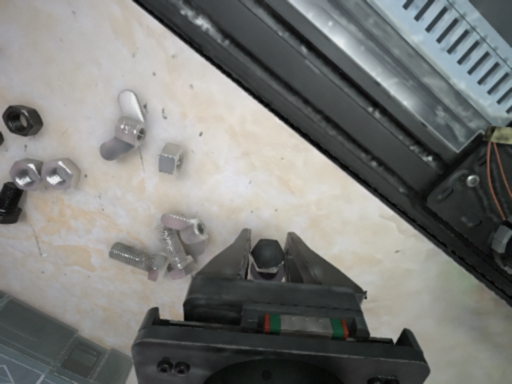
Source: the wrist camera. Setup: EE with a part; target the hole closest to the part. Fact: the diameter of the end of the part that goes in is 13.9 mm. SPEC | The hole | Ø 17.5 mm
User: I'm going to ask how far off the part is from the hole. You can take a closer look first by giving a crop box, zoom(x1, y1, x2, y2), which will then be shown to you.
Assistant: zoom(220, 210, 320, 310)
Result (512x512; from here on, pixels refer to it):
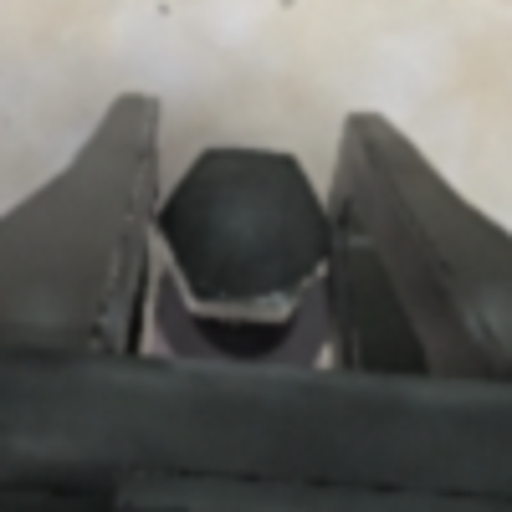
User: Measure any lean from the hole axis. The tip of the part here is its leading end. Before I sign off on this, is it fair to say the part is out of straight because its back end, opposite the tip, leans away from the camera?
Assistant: No
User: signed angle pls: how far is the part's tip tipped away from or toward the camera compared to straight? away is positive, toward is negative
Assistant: +14.4°
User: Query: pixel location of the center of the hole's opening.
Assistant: (243, 305)
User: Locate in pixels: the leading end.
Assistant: (235, 288)
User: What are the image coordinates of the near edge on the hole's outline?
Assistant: (233, 355)
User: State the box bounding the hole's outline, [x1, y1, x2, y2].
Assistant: [189, 257, 297, 357]
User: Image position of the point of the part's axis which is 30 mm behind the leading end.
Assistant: (246, 233)
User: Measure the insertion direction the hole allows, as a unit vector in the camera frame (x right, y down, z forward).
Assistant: [-0.07, 0.69, 0.72]
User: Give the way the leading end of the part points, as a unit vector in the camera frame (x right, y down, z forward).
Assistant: [-0.02, 0.50, 0.87]
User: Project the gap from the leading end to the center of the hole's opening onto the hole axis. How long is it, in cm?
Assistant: 0.91 cm
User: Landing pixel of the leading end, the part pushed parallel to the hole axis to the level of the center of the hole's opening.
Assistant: (230, 316)
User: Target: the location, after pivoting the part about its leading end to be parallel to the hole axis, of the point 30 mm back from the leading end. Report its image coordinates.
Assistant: (255, 183)
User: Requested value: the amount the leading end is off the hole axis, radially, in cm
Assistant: 0.30 cm
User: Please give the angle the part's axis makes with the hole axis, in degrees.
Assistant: 14.4°
